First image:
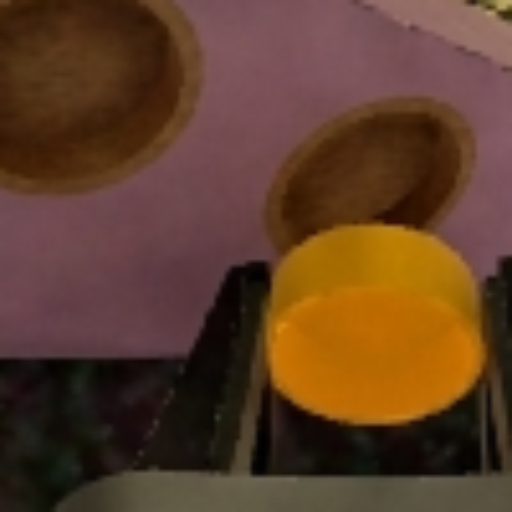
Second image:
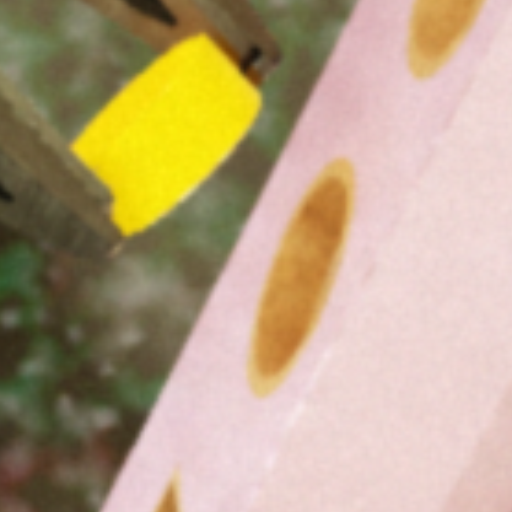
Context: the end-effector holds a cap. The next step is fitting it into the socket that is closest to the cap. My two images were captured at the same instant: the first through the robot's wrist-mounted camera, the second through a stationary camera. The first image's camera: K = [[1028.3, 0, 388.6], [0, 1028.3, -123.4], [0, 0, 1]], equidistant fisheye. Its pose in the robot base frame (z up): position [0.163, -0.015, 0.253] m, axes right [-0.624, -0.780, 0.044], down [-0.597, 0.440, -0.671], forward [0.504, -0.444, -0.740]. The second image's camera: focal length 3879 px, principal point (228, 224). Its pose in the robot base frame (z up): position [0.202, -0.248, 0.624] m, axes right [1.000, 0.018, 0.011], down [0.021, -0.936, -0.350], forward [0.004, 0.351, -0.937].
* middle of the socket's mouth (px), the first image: (373, 189)
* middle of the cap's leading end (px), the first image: (373, 293)
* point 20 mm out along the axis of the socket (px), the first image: (430, 276)
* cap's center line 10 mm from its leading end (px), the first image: (372, 346)
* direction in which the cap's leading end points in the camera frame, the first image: [0.00, -0.39, 0.92]
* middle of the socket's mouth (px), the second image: (300, 276)
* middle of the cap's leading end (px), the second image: (191, 169)
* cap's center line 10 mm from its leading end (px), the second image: (142, 118)
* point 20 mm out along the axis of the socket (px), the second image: (171, 229)
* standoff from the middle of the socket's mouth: 20.1 mm
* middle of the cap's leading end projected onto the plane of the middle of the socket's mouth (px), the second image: (319, 217)
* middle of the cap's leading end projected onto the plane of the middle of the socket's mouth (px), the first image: (320, 201)
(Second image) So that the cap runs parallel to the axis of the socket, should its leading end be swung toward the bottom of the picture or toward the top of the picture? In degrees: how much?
25 degrees up
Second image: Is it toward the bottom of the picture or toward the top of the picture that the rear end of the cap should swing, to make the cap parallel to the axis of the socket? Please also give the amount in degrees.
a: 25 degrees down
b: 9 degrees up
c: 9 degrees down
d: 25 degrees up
a
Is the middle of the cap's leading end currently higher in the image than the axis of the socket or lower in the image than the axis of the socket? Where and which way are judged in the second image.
higher
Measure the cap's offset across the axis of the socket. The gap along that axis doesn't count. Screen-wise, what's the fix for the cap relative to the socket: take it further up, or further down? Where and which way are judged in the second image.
Take it further down on the screen.
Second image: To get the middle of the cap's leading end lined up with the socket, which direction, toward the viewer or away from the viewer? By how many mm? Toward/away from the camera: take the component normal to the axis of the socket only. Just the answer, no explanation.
1.3 mm toward
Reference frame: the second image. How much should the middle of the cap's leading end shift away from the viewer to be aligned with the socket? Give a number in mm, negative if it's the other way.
-1.3
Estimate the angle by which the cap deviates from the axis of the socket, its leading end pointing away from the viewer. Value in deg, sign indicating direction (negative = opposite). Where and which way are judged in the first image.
13
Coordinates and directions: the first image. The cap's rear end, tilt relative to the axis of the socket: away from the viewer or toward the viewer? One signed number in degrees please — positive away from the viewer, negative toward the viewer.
-13
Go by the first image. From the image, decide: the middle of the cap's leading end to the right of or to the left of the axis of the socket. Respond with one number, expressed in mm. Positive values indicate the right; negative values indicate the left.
-8.1
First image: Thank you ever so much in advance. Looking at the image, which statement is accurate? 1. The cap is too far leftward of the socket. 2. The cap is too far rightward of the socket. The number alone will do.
1
